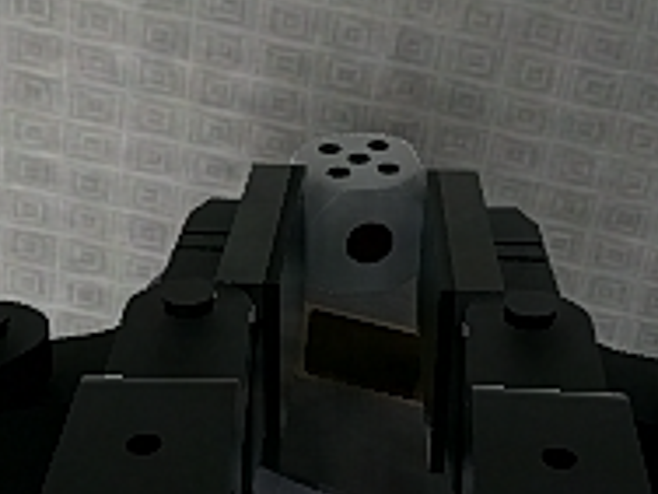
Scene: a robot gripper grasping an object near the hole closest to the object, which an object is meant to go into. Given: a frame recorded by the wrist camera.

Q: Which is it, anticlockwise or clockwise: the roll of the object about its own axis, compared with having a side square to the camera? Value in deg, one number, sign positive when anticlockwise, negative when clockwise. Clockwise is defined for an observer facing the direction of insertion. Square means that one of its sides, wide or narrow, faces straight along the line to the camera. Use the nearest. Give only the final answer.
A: 12
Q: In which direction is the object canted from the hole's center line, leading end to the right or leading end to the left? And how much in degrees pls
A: Right, 13°
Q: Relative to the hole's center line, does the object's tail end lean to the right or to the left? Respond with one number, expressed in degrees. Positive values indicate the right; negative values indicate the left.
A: -13
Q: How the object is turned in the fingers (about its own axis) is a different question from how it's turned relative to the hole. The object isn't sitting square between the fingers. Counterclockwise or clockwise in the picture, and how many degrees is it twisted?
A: Counterclockwise, 13°
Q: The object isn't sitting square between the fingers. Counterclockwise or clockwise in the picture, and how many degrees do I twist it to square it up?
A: Clockwise, 13°
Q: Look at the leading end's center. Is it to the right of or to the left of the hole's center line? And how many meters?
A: Left, 0.006 m
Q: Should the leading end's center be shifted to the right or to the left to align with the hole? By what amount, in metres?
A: Right, 0.006 m
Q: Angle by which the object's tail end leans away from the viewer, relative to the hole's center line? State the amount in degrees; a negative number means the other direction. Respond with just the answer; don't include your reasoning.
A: -9
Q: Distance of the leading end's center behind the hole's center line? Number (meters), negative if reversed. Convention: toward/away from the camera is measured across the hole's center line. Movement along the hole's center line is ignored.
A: 0.001
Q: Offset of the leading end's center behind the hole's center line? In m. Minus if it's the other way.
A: 0.001
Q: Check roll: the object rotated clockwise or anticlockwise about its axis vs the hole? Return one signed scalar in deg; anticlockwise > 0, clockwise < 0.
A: 13
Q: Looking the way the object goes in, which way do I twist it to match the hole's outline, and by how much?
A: Clockwise, 13°
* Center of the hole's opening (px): (371, 354)
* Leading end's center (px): (356, 263)
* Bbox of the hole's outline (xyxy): [303, 307, 438, 406]
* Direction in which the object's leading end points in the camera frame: [-0.02, 0.87, 0.49]
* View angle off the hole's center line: 61°
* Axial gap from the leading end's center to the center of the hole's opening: 0.012 m
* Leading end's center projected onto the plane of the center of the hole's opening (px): (333, 337)
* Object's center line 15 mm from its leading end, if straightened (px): (387, 166)
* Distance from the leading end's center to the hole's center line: 0.006 m
